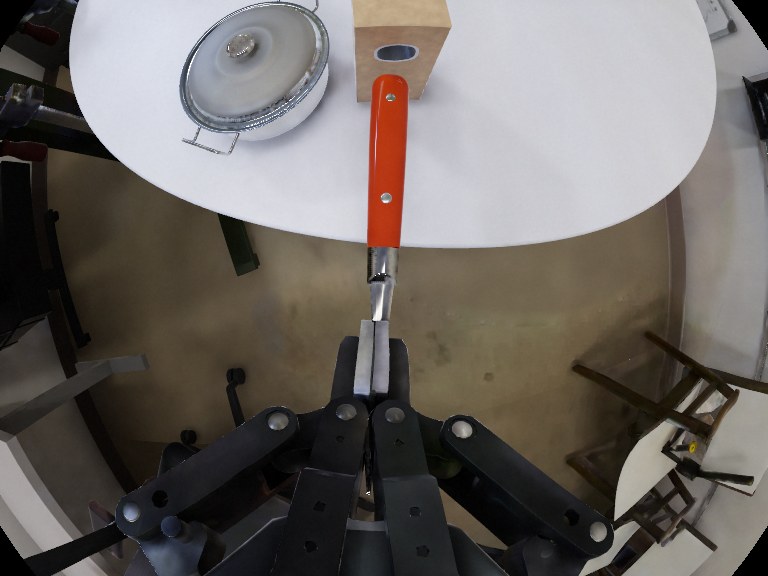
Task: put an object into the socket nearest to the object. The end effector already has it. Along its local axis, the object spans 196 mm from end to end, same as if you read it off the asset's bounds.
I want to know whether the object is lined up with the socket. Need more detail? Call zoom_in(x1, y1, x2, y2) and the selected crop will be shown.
zoom_in(330, 20, 500, 190)
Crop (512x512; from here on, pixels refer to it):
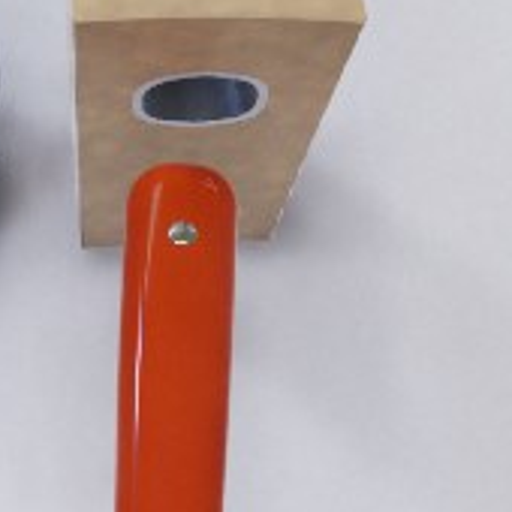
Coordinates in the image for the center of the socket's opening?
(200, 100)
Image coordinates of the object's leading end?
(183, 170)
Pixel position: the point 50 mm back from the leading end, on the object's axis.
(172, 433)
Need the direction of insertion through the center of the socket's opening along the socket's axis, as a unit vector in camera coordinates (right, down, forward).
[-0.09, -0.98, -0.17]
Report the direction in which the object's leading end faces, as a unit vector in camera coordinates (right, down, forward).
[0.04, -1.00, 0.01]
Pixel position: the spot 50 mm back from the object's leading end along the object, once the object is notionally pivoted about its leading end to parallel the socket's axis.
(214, 451)
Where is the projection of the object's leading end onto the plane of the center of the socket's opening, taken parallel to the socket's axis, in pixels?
(176, 115)
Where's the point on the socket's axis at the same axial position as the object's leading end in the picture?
(207, 156)
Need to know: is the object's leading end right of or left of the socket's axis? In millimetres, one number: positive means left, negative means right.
4.2
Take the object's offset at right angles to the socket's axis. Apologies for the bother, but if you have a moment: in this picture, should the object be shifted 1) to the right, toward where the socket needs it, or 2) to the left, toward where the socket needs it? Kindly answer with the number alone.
1
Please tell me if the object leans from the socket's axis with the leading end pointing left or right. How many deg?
right, 7°
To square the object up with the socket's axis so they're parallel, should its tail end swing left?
no
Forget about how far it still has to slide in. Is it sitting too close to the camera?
No
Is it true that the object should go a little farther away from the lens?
No
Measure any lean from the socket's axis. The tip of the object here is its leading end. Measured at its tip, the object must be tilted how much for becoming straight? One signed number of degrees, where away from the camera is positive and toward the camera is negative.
-11°
